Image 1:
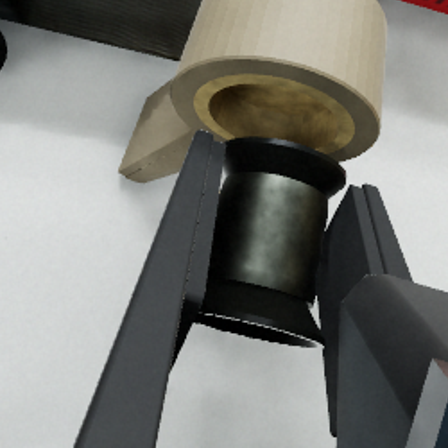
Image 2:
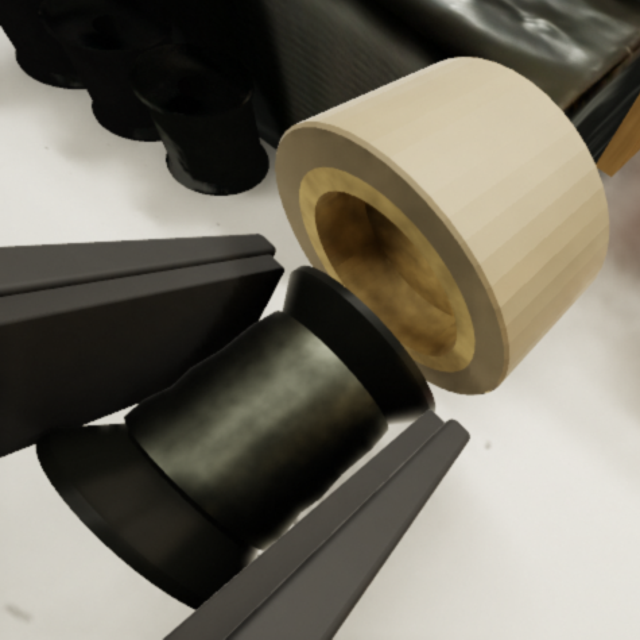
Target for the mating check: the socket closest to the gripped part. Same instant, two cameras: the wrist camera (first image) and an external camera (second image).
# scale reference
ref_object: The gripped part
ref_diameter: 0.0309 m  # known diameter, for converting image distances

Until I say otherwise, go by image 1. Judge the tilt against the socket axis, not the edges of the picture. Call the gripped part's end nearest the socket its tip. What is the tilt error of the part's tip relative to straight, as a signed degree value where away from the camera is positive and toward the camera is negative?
-3°
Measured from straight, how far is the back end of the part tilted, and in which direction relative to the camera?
3°, away from the camera
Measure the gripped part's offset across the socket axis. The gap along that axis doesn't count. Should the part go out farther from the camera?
No
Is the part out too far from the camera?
Yes
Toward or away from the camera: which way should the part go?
Toward the camera
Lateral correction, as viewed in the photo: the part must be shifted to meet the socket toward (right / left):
Left
